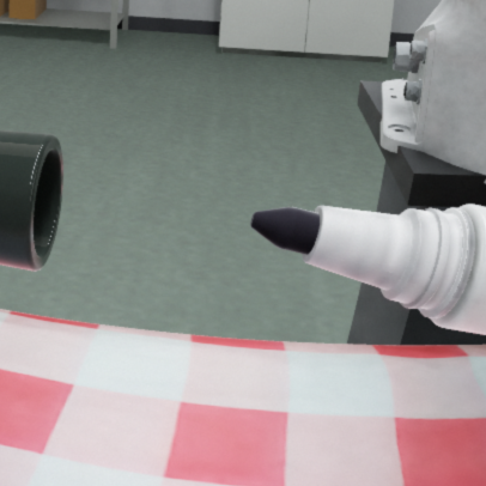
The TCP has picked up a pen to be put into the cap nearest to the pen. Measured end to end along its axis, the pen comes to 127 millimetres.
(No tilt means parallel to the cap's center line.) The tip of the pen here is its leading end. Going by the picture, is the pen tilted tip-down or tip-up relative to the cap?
tip-up

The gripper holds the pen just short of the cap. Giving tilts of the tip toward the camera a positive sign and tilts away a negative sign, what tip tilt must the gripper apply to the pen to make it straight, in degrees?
-6.8°

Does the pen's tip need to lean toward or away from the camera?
It needs to lean away from the camera.

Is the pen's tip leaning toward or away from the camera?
It's leaning toward the camera.

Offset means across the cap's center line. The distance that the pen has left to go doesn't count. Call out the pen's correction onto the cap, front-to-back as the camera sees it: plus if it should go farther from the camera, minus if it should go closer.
-1.9 mm

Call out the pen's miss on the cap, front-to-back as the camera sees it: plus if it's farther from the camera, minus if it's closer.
+1.9 mm
